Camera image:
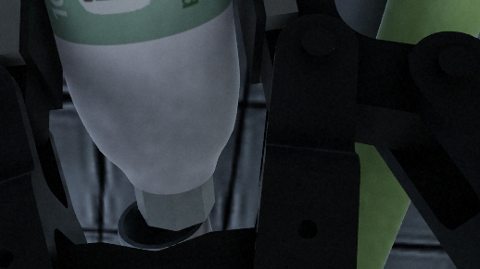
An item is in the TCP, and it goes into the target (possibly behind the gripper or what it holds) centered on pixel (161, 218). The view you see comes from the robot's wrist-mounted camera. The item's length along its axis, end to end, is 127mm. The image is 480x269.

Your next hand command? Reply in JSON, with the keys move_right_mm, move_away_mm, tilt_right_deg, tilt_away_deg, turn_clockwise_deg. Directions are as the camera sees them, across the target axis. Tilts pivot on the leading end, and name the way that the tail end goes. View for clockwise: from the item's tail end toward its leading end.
{"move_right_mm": -4.8, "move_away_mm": 3.3, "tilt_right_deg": -5, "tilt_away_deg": 2, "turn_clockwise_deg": 0}
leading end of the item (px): (176, 205)
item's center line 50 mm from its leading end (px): (145, 24)
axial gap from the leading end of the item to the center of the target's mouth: 5.1 mm
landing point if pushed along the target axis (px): (180, 220)
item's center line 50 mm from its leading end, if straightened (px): (125, 27)
